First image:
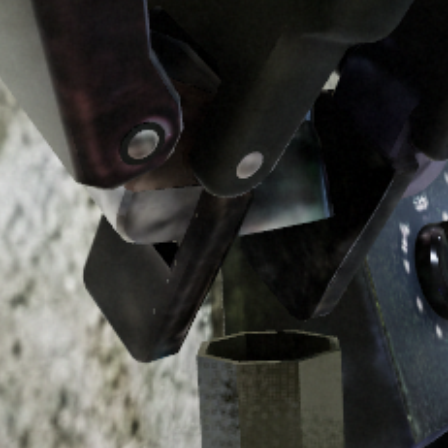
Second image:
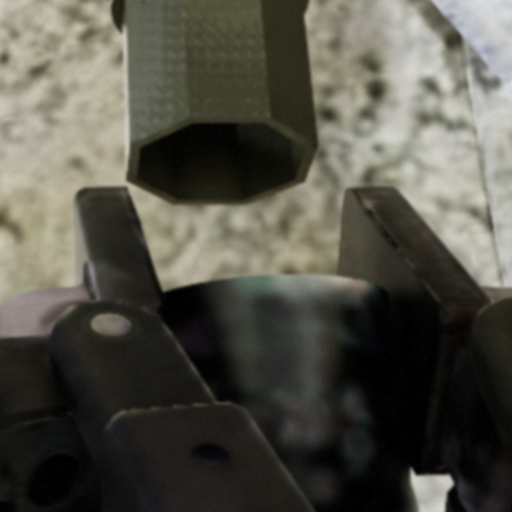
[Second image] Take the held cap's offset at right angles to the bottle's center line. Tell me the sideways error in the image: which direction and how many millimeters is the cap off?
Right, 3.7 mm

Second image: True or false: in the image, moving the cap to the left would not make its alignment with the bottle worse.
True

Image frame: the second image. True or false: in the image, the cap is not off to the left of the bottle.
True

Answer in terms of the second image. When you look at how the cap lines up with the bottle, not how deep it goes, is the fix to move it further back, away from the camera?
No

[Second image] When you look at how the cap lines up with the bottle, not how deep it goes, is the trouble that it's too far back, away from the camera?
Yes

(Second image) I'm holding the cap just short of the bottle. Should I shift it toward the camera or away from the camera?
I should shift it toward the camera.

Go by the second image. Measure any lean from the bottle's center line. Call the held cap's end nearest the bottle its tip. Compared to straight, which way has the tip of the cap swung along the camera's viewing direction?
Toward the camera

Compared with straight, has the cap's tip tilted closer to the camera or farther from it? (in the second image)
Closer to the camera.
